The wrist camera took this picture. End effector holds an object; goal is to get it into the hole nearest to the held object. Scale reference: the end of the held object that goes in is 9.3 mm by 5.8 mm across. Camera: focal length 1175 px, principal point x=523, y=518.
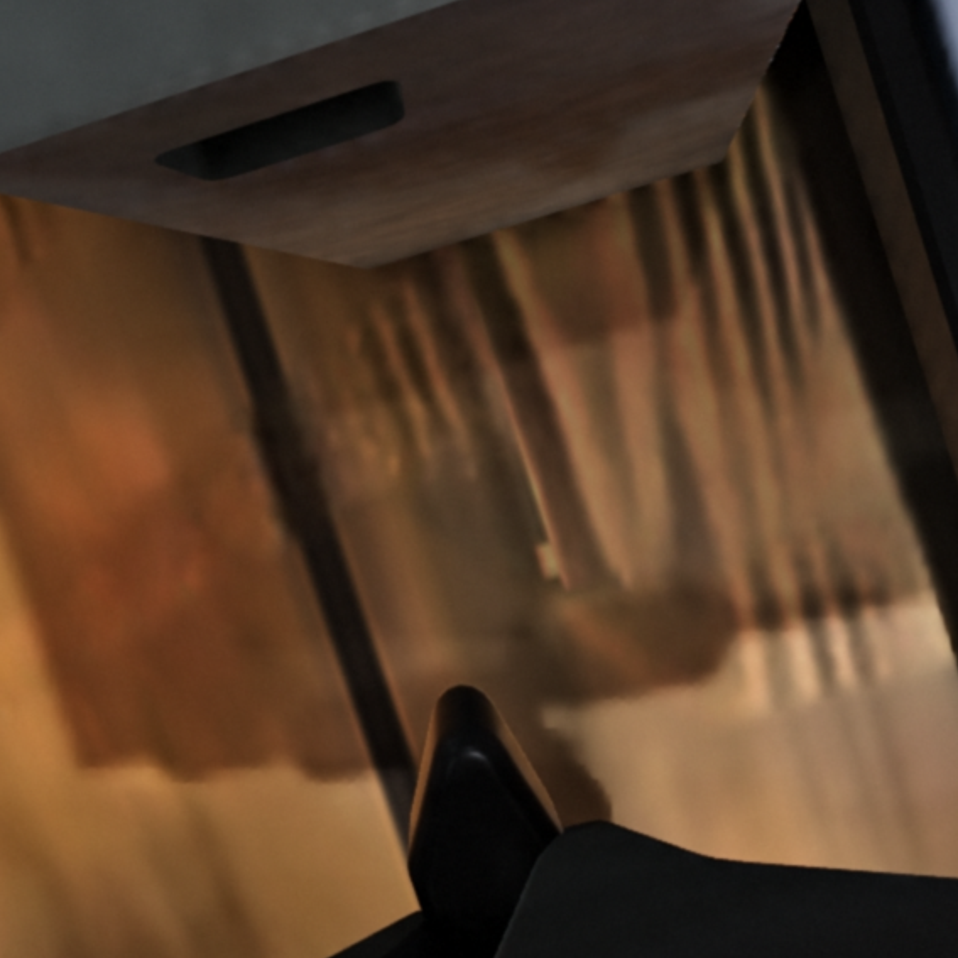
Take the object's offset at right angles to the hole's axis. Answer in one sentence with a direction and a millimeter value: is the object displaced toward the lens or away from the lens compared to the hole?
It is displaced 4.1 mm toward the lens.
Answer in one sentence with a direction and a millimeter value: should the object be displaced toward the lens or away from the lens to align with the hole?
It should be displaced 4.1 mm away from the lens.
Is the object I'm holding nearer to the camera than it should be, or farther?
It's nearer than it should be.
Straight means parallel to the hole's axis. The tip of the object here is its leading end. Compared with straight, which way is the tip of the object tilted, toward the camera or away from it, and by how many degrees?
Toward the camera, 8°
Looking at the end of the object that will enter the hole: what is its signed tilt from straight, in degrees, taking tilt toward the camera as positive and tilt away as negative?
8°
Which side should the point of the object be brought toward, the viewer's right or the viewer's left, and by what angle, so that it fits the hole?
The viewer's left, 3°
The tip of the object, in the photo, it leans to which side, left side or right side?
right
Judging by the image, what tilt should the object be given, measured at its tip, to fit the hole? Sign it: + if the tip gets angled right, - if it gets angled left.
-3°
